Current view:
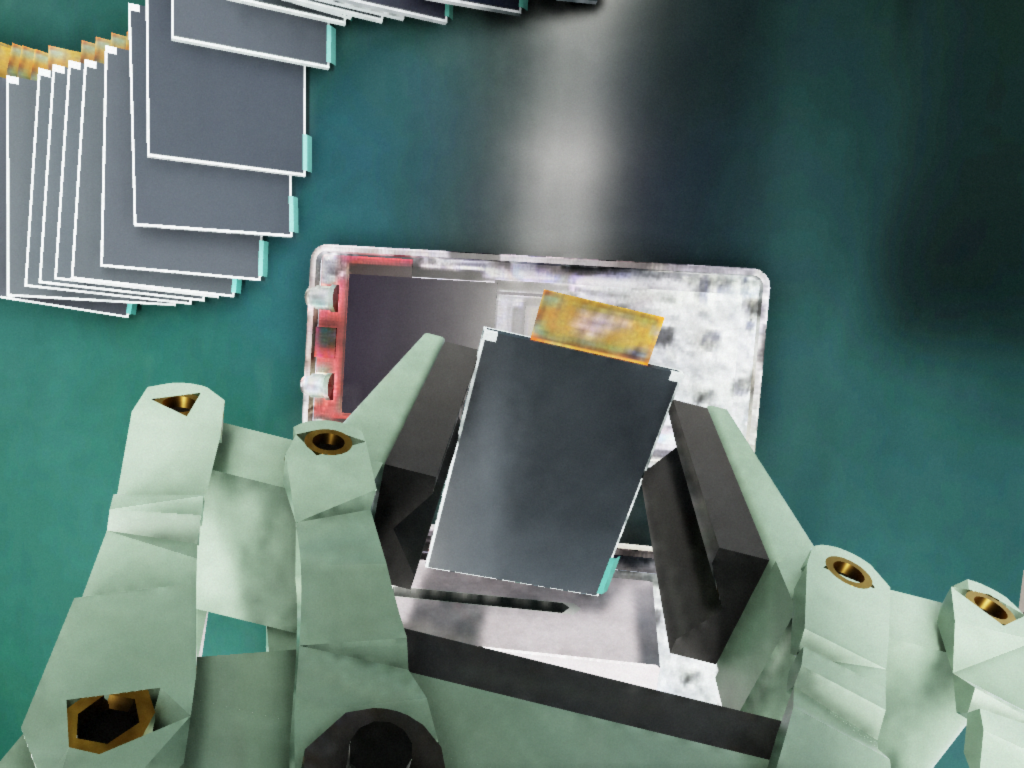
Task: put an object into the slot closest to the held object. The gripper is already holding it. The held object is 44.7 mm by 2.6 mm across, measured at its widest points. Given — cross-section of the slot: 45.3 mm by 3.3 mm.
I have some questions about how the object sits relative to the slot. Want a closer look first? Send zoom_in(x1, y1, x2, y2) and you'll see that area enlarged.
zoom_in(340, 240, 810, 710)
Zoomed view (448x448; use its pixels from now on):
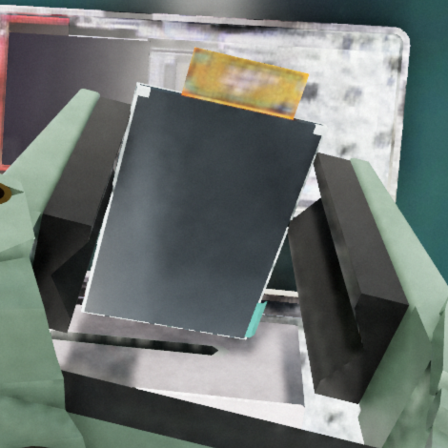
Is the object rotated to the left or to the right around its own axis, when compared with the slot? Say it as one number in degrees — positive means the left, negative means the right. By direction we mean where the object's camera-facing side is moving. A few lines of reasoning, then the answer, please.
Across its leading end, its midline runs from (80, 311) to (253, 339)
Matched to the slot, that would run from (82, 303) to (254, 348)
So it's rolled about 9° to the right
Answer: -9
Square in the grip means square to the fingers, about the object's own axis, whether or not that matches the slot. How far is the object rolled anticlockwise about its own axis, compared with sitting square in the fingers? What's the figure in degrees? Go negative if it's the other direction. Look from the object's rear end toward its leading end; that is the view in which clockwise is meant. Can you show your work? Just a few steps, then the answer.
Across its leading end, its midline runs from (80, 311) to (253, 339)
Square in the fingers, that would run from (82, 304) to (254, 346)
So it's rolled about 7° anticlockwise
Answer: +7
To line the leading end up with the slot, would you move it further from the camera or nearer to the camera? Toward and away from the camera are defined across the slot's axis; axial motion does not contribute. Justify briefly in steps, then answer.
Leading end at (168, 325), slot at (132, 342)
Gap along the axis ≈ 10.6 mm
Pushed straight in, it lands at (167, 356)
Its miss has a component of 13.4 px nearer to the camera
Scale that way ≈ 2.94 px/mm
Offset = 13.4 / 2.94 = 4.6 mm
Answer: further
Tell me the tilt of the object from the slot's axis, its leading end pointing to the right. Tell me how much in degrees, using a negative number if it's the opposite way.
-13
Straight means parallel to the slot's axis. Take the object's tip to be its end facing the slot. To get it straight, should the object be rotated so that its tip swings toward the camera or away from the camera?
Away from the camera
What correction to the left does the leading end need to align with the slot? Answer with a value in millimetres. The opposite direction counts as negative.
+9.2
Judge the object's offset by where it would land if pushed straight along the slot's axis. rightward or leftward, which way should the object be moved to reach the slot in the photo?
leftward
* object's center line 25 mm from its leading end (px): (193, 243)
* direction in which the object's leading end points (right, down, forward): [-0.23, 0.89, 0.39]
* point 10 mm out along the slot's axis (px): (132, 314)
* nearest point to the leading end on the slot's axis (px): (132, 312)
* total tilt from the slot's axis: 14°
